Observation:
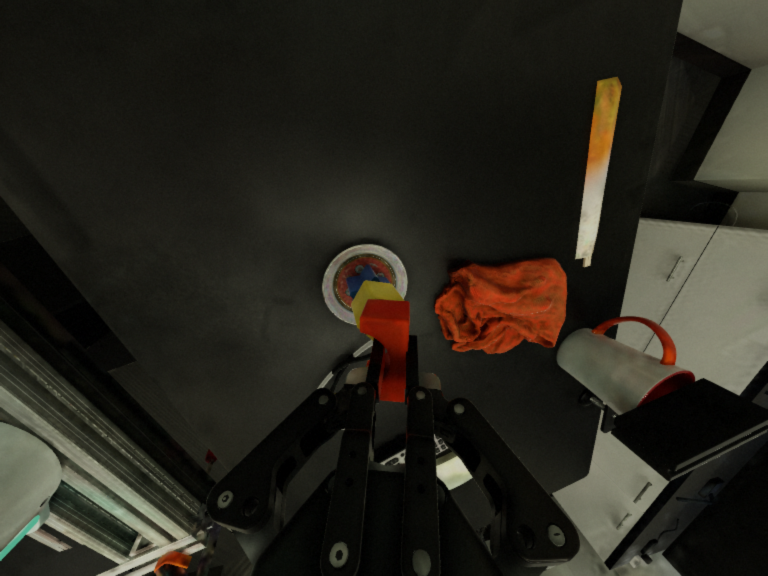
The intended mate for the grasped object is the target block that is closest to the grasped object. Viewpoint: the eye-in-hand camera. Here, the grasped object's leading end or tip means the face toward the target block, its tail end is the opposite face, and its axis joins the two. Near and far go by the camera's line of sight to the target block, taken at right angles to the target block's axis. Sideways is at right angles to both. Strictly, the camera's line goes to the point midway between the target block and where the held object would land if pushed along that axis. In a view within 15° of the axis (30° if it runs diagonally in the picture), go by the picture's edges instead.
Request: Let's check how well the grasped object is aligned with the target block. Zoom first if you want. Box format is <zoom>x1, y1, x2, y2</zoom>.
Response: <zoom>340, 280, 450, 390</zoom>
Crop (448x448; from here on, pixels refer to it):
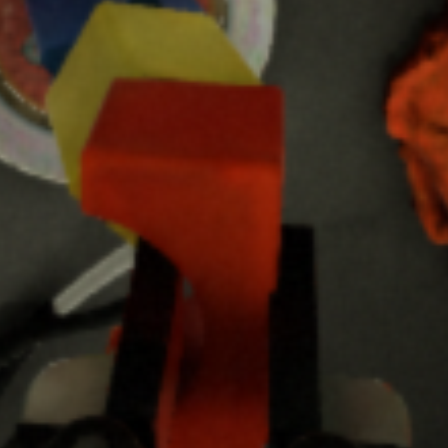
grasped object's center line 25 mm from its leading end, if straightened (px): (233, 321)
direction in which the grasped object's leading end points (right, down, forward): [0.10, -0.34, 0.94]
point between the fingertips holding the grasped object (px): (225, 264)
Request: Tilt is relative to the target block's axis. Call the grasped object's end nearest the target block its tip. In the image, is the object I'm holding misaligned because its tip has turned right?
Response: Yes
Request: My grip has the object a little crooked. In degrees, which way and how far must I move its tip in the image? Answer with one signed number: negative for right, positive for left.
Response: 17.2°
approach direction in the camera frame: [-0.24, -0.36, 0.90]
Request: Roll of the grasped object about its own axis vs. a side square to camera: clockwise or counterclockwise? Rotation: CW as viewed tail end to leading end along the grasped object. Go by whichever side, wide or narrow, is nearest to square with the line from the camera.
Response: counterclockwise
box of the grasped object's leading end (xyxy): [110, 74, 283, 381]
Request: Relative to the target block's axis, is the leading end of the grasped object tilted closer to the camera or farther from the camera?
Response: farther
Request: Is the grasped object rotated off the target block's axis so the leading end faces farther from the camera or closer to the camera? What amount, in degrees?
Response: farther, 9.7°
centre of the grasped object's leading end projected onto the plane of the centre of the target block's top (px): (180, 210)
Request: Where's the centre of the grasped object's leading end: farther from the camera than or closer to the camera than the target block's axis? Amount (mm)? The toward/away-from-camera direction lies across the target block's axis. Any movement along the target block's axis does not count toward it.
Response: farther, 7.9 mm
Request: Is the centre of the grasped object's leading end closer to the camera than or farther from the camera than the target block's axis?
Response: farther
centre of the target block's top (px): (182, 168)
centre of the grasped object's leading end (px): (192, 235)
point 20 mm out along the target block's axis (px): (211, 226)
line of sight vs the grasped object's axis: 31.3°
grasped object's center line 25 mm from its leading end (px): (179, 319)
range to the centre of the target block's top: 18.7 cm
